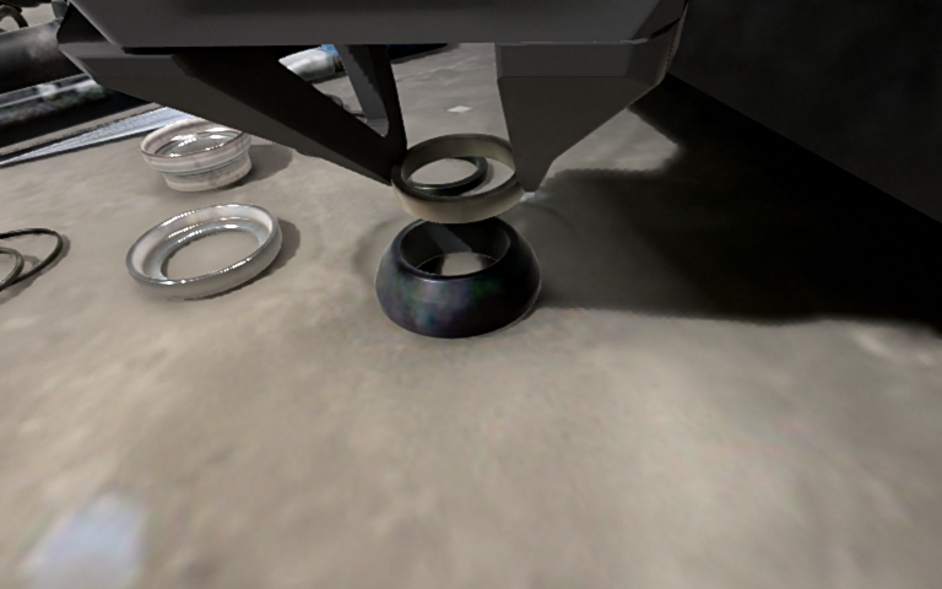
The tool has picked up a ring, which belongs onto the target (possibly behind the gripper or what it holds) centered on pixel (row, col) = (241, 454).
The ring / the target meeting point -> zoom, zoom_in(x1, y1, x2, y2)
zoom_in(310, 80, 600, 370)
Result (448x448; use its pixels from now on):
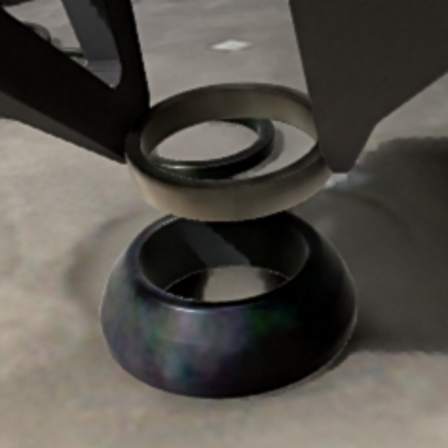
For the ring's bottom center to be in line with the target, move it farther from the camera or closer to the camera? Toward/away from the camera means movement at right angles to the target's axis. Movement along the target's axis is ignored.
Closer
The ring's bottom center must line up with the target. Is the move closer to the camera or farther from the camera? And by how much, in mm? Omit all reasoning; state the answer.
Closer, 2.9 mm
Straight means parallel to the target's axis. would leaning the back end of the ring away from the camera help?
yes
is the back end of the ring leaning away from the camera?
no
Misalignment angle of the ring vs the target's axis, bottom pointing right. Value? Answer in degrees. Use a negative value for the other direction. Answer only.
1.1
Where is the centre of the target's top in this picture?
[223, 249]
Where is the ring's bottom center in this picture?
[232, 161]
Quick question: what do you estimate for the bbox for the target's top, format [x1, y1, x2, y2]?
[121, 197, 325, 311]
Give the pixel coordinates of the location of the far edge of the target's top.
[219, 197]
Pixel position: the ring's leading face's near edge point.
[239, 221]
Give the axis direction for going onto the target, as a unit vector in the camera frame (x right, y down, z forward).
[0.06, 0.77, 0.63]
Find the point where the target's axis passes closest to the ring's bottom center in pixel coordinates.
[215, 171]
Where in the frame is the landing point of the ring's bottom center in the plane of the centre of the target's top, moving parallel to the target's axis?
[239, 238]
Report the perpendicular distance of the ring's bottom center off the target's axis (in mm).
4.2 mm
